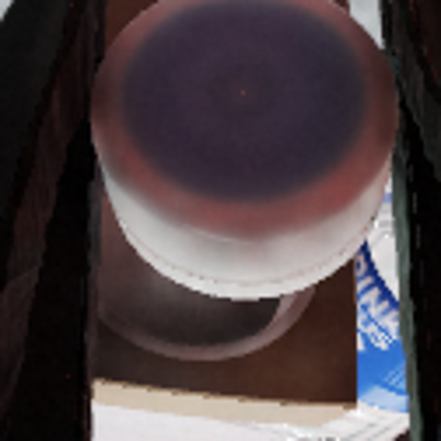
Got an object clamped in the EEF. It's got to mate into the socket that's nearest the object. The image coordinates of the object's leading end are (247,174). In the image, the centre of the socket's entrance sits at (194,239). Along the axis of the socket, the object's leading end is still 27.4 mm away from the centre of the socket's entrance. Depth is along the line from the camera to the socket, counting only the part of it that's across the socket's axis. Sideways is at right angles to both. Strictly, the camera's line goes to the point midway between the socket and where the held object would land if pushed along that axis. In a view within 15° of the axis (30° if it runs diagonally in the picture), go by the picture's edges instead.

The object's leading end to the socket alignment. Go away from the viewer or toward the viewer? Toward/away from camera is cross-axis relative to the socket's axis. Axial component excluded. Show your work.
Leading end at (247,174), socket at (194,239)
Gap along the axis ≈ 27.4 mm
Pushed straight in, it lands at (195,253)
Its miss has a component of 11.0 px toward the viewer
Scale that way ≈ 6.6 px/mm
Offset = 11.0 / 6.6 = 1.7 mm
Answer: Away

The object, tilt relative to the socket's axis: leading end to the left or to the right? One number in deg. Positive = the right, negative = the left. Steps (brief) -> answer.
Leading end at (247,174)
10 mm back along its center line: (245,135)
If it were straight, that would be at (271,135)
The difference has a component of 22.2 px to the left
At about 9.82 px/mm, that's 22.2 / 9.82 = 2.3 mm
Its tail end leans asin(2.3 / 10) = 13° that way, so its leading end points to the right
Answer: 13

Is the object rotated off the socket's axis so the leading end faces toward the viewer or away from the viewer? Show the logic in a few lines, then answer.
Leading end at (247,174)
10 mm back along its center line: (245,135)
If it were straight, that would be at (271,135)
The difference has a component of 11.2 px toward the viewer
At about 8.23 px/mm, that's 11.2 / 8.23 = 1.4 mm
Its tail end leans asin(1.4 / 10) = 8° that way, so its leading end points away from the viewer
Answer: Away
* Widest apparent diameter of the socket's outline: 234 px
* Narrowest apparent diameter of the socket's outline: 202 px
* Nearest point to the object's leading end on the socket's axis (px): (244,158)
